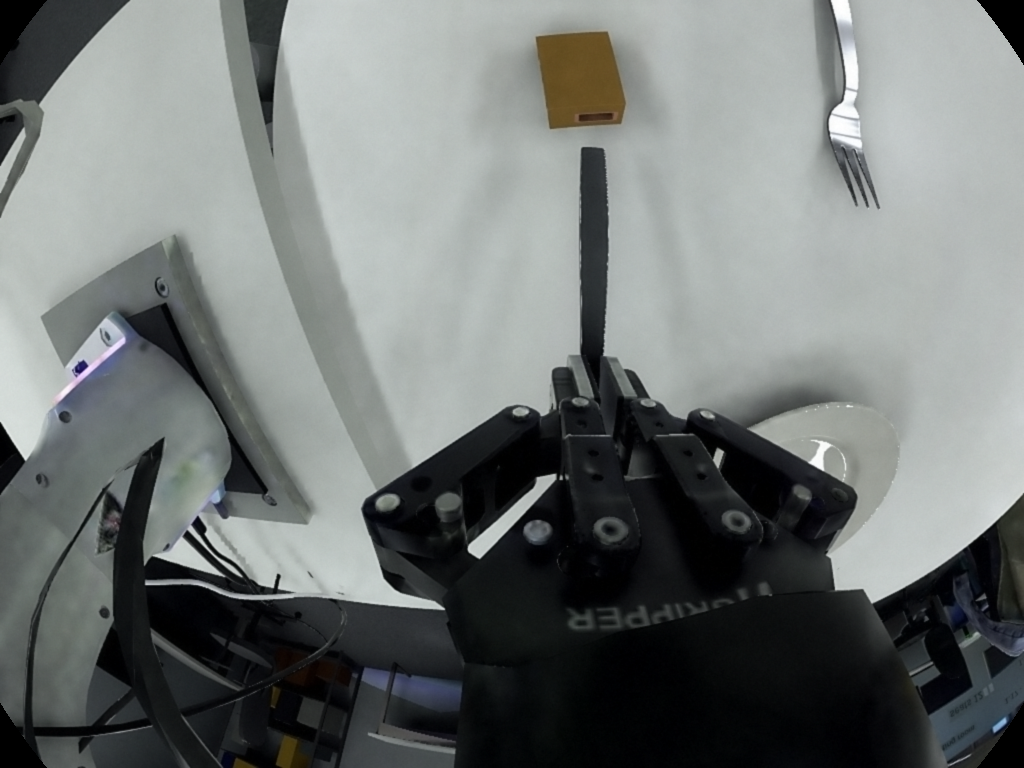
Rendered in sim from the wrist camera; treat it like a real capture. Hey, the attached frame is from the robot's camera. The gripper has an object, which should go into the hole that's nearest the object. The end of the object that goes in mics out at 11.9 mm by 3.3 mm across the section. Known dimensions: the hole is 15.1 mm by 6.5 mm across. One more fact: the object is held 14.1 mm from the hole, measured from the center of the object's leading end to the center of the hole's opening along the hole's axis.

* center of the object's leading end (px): (592, 148)
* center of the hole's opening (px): (596, 117)
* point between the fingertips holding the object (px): (589, 377)
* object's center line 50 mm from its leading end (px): (594, 260)
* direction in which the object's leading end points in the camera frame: [0.02, -0.99, -0.11]
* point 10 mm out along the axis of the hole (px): (599, 136)

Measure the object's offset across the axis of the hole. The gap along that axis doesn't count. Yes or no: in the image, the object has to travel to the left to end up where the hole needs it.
No

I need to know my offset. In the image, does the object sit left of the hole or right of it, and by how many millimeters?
Left of it, 3.8 mm

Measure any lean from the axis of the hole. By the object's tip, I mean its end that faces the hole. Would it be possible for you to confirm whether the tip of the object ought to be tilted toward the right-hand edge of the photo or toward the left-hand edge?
It ought to be tilted toward the left-hand edge.

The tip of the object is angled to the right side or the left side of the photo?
It is angled to the right side.

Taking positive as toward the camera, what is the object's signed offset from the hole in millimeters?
-3.0 mm

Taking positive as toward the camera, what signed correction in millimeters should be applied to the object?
+3.0 mm
